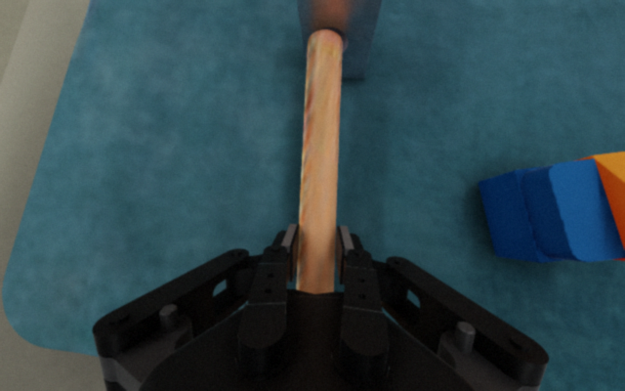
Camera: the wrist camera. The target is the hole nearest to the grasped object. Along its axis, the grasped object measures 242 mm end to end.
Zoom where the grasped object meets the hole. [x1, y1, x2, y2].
[220, 0, 440, 220]
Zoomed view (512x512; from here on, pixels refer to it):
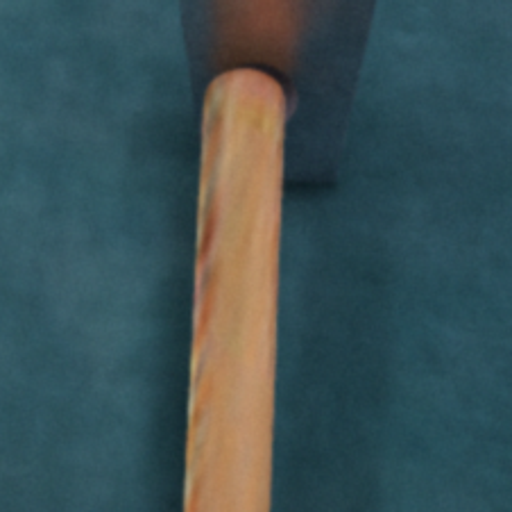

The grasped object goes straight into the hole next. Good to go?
No. Tilt the grasped object's tail end 3.8 deg left and 4.0 deg toward the camera, pivoting on its leading end. Move the grasped object 4.0 mm right and 6.6 mm away from the camera. Then guide it straight in.

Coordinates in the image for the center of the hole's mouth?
(256, 99)

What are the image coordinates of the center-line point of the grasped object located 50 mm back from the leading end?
(238, 247)

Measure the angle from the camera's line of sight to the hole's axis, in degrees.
47.2 deg

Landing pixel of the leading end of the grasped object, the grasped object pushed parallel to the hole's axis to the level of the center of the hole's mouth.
(246, 82)

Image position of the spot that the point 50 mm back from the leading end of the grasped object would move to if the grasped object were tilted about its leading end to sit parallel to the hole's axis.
(228, 241)

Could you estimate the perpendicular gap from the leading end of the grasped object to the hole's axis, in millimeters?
7.7 mm
